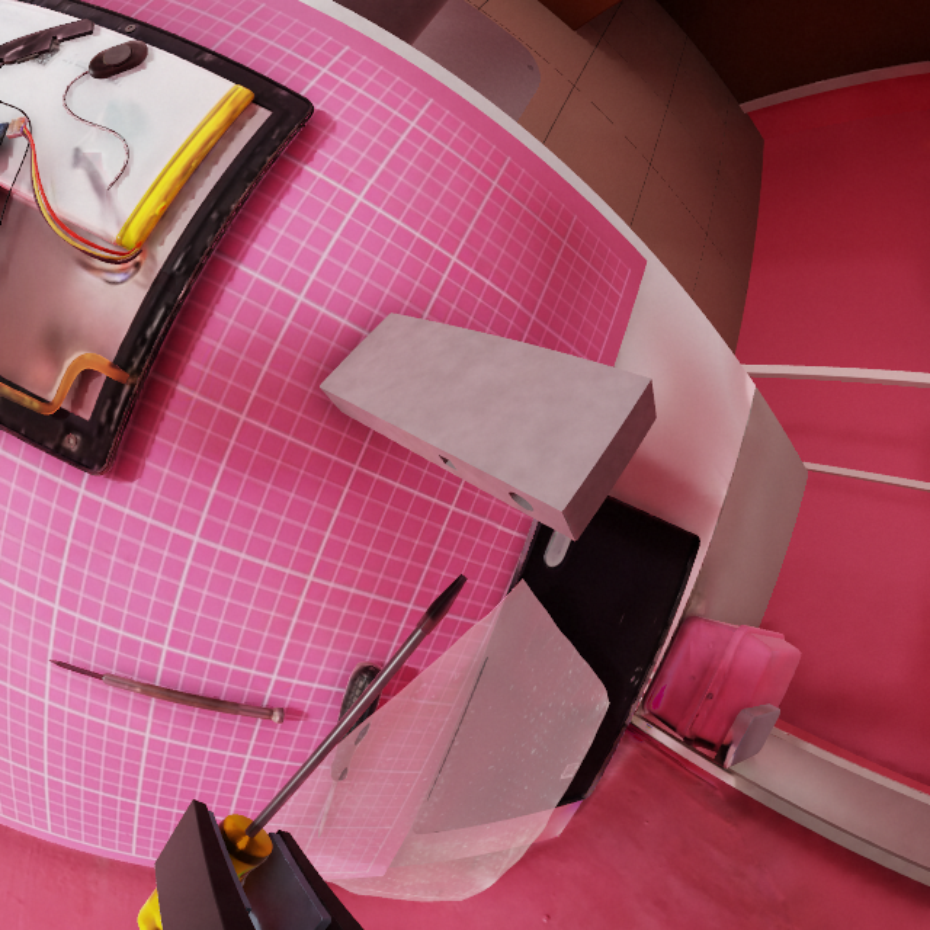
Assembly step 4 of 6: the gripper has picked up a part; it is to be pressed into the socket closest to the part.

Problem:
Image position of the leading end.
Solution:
x=464, y=576
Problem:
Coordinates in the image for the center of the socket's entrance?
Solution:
x=521, y=501
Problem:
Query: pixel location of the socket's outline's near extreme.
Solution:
x=523, y=498
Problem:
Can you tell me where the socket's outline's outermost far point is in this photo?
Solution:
x=519, y=504
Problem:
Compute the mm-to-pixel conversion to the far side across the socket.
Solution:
1.0
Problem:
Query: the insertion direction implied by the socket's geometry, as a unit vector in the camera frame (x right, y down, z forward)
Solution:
[0.61, -0.75, 0.24]
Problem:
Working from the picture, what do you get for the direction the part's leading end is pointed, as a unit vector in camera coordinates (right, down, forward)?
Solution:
[0.60, -0.76, 0.23]
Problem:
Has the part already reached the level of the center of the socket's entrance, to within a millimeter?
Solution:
no
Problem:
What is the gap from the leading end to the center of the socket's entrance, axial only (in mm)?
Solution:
22.7
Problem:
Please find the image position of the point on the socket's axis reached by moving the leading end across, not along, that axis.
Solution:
x=464, y=575
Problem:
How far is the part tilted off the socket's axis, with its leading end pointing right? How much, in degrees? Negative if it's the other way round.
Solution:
-1
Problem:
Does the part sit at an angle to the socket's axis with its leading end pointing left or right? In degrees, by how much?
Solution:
1 deg left
